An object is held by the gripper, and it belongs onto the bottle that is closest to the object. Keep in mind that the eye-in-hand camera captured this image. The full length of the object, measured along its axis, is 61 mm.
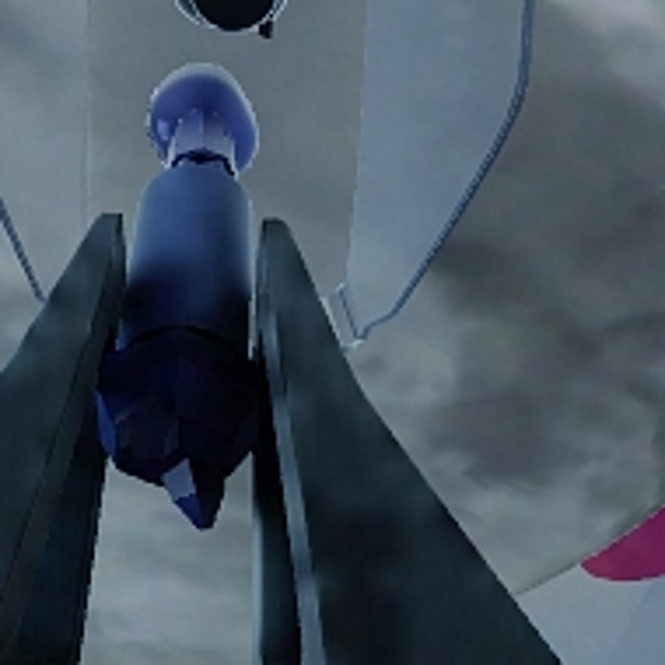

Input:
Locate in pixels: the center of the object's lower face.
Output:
(195, 212)
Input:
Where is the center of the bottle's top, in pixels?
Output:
(200, 182)
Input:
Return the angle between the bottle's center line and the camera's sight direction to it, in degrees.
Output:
17 deg
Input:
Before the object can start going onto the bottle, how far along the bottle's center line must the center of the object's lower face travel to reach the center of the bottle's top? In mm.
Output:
Unclear from this far: roughly 16 to 33 mm. A closer look would settle it.
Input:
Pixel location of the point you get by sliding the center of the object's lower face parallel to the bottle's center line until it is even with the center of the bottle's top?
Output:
(199, 169)
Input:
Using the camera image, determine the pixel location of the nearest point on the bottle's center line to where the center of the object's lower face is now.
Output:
(196, 227)
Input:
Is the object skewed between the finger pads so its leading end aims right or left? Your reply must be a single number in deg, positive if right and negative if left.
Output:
1
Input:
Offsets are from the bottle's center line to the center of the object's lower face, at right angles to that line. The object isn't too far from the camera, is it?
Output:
No, it isn't.
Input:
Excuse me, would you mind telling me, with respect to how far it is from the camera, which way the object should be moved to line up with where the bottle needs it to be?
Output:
Farther from the camera
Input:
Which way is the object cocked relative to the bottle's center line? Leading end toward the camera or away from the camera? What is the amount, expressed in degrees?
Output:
Toward, 14 deg
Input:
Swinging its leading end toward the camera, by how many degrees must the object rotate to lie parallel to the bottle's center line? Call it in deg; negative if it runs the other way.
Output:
-14
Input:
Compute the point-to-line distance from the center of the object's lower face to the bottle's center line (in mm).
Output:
3.0 mm
